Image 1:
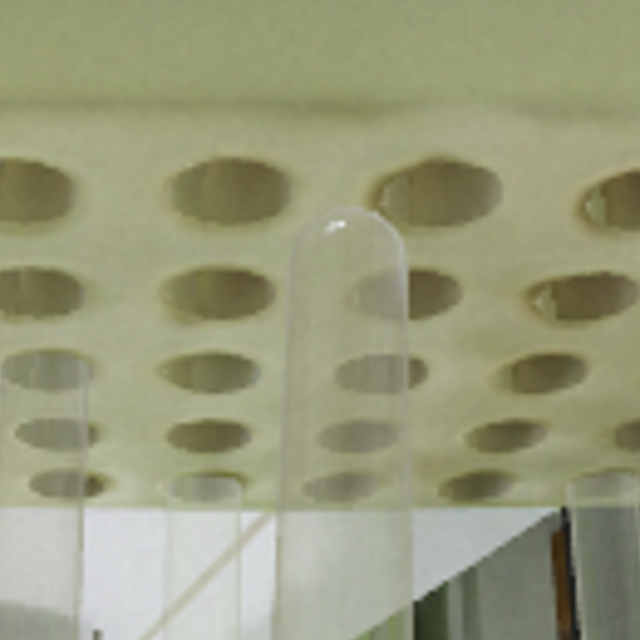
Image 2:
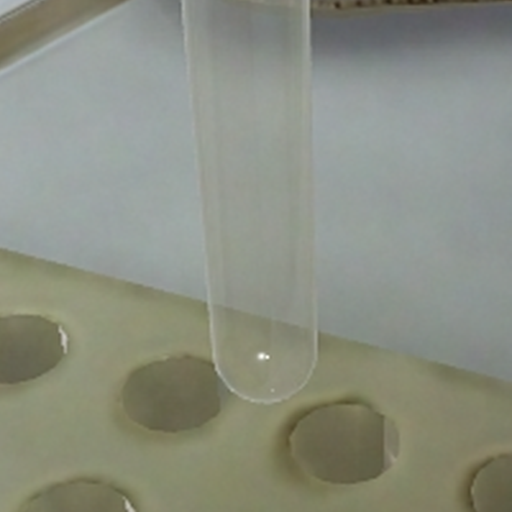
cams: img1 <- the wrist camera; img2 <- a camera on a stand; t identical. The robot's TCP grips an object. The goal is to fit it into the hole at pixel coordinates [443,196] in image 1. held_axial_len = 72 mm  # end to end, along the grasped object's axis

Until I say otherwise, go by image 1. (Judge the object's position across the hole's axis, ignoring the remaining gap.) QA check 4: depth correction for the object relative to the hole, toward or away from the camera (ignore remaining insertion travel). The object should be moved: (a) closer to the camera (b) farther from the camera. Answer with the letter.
b
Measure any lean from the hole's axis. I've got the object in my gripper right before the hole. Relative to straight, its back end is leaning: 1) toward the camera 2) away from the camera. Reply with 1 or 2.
1
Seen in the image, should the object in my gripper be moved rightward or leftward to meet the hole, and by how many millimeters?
Rightward, 9 mm
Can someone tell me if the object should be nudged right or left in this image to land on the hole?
It should be nudged right.
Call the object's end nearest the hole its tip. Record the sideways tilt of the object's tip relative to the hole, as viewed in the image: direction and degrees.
Right, 2°
